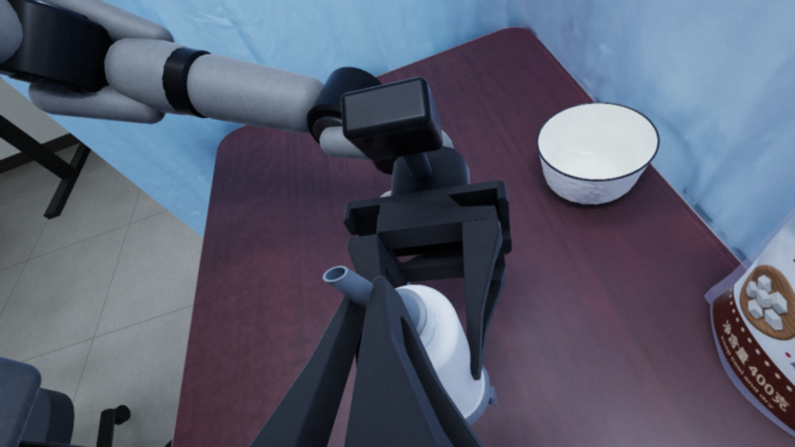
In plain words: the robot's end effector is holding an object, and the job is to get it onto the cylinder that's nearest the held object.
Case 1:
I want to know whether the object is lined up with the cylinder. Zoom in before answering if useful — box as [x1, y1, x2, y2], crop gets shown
[310, 230, 490, 410]
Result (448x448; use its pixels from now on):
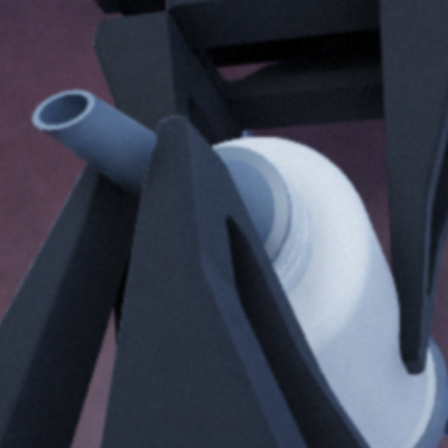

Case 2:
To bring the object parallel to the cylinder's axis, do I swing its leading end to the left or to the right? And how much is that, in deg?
left, 8°

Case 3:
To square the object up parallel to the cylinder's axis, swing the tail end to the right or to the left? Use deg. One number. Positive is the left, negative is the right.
-8

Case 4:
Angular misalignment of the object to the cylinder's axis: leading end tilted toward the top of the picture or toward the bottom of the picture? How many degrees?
up, 5°

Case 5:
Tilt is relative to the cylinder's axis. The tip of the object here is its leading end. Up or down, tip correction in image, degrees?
Down 5°

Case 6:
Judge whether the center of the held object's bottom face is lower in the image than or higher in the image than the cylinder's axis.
lower

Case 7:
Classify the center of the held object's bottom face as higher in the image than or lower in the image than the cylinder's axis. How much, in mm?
lower, 3.2 mm

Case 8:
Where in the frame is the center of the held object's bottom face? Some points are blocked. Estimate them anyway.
[223, 217]

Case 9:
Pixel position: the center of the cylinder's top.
[223, 214]

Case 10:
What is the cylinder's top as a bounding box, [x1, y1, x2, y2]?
[151, 144, 298, 291]

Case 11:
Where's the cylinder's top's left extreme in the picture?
[150, 222]

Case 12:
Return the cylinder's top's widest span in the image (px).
154 px

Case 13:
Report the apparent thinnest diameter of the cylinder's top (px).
138 px

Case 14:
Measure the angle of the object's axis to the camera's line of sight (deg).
28°

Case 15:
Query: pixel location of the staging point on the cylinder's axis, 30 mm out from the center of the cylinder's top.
[166, 135]

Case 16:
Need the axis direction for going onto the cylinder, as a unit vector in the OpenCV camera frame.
[0.27, 0.56, 0.78]

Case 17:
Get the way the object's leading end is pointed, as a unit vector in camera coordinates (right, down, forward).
[0.40, 0.46, 0.79]

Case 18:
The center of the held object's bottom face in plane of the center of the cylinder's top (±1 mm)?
no

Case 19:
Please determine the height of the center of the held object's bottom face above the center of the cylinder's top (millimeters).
6.7 mm

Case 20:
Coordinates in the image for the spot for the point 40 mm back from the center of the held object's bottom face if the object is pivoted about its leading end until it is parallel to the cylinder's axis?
[137, 97]

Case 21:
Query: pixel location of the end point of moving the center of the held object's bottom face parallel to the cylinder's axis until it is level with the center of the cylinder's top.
[233, 232]
